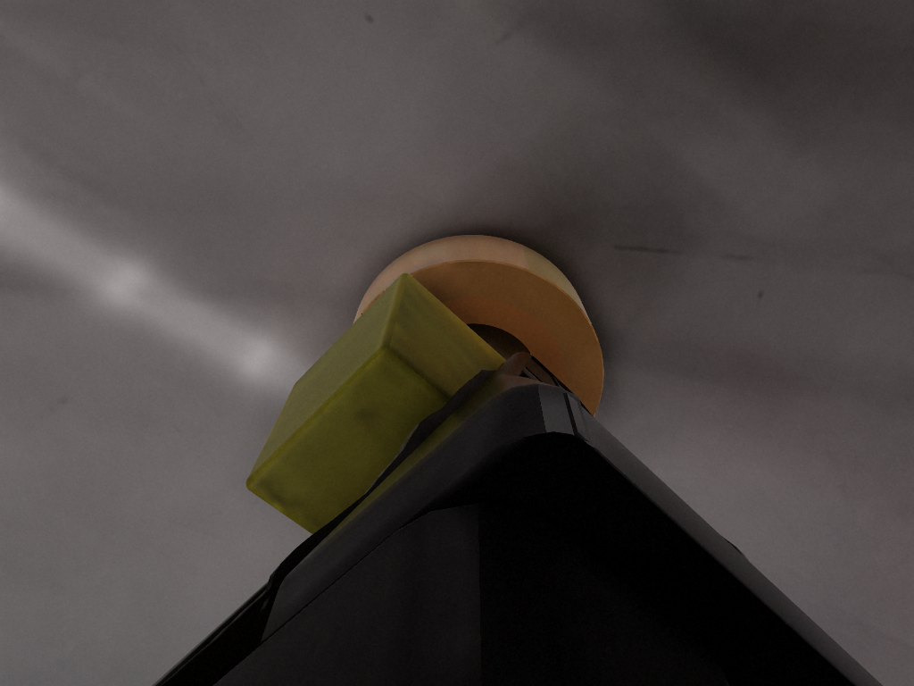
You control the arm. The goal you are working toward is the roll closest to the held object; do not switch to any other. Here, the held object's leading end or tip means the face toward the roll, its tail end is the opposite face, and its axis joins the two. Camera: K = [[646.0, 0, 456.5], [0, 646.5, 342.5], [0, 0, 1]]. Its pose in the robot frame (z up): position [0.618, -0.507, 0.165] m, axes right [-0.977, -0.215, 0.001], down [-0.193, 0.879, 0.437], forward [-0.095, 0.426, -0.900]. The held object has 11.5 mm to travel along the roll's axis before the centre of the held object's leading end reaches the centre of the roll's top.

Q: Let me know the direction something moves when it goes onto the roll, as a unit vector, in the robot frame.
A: [0.00, 0.00, -1.00]

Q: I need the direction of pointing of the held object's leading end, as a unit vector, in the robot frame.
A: [-0.02, 0.01, -1.00]

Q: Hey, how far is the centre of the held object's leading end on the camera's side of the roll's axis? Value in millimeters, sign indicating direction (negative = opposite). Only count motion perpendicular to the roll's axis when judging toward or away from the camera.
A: -2.8

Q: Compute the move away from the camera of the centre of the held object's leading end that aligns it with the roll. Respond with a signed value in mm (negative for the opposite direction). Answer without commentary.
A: -2.8

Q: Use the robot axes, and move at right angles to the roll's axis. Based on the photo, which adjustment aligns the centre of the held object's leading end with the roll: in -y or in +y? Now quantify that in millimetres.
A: -y, 2.9 mm

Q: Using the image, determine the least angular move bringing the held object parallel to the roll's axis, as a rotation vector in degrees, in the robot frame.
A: [-1, -1, 0]

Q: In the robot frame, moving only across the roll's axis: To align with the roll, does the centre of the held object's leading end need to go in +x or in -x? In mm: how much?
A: -x, 0.1 mm

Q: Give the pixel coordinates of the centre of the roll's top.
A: (472,385)

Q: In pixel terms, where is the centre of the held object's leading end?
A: (469,430)

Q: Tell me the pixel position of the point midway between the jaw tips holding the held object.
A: (475,448)

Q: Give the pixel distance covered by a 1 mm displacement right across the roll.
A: 5.1

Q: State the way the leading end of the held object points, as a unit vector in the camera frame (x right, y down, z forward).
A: [0.01, -0.42, 0.91]

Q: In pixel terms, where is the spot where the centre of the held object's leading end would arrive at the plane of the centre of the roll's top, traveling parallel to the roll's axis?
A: (468,397)
